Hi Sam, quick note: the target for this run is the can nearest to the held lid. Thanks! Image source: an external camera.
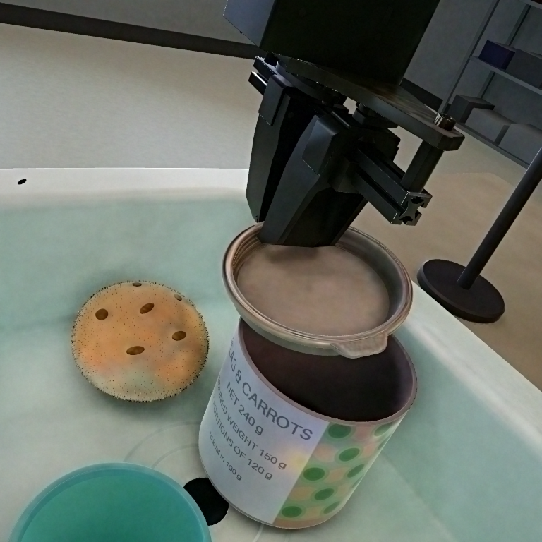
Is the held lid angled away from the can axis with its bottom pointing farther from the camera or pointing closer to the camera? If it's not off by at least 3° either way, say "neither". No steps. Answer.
Farther

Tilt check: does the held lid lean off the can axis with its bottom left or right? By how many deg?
Right, 8°

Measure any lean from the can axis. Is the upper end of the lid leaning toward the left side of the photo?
Yes

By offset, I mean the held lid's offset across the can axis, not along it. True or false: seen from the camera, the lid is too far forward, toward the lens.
False

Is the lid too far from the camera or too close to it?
Too far from the camera, by 14 mm.

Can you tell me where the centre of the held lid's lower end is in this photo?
(313, 291)

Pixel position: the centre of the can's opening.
(329, 348)

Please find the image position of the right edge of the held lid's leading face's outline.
(394, 320)

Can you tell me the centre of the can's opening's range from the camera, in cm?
18.4 cm

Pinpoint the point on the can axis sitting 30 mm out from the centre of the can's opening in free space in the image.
(365, 277)

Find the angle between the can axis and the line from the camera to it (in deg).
53°

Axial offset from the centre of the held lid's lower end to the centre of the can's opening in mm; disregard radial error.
9 mm

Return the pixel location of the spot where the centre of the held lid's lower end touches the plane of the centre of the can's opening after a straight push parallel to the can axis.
(304, 310)

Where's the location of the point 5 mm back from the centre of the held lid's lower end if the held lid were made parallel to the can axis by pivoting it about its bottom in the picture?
(318, 280)

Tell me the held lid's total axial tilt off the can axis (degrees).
12°
